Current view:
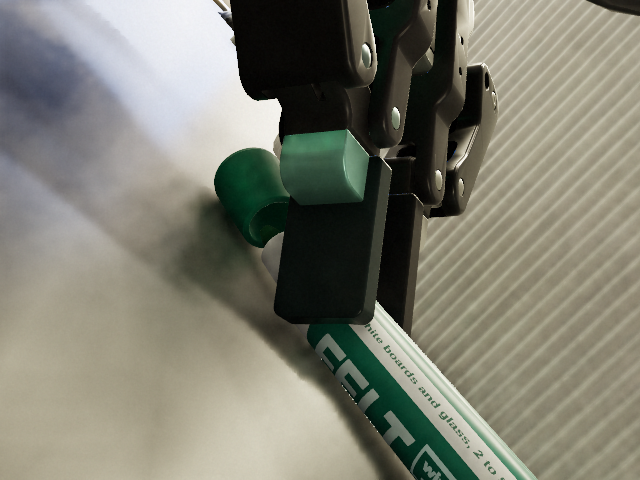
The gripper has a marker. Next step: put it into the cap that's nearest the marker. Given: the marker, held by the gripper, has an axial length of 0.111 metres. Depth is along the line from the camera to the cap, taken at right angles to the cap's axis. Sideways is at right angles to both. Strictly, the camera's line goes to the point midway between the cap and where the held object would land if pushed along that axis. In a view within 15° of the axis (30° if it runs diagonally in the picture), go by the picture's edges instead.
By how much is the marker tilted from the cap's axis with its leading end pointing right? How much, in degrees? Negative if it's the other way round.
-6
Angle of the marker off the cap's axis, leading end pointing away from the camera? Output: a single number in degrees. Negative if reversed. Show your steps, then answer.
If it were straight, the marker would be seen about 41° from end-on
It's seen about 53° from end-on
Its back end leans 53 - 41 = 12° away from the camera, so its leading end points toward the camera
Answer: -12
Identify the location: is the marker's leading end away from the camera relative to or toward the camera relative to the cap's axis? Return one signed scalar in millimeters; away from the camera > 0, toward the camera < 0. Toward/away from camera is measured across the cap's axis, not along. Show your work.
Leading end at [264, 229], cap at [274, 223]
Gap along the axis ≈ 3.5 mm
Pushed straight in, it lands at [260, 222]
Its miss has a component of 8.8 px toward the camera
Scale that way ≈ 3.02 px/mm
Offset = 8.8 / 3.02 = 2.9 mm
Answer: -2.9
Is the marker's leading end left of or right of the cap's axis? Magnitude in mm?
2.9 mm left
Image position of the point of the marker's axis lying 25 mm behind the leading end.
[320, 296]
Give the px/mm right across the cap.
4.0
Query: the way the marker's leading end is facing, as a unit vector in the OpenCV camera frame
[-0.55, -0.62, 0.55]
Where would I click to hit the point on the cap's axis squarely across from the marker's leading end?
[279, 231]
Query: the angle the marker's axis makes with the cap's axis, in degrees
14
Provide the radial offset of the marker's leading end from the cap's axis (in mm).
4.1
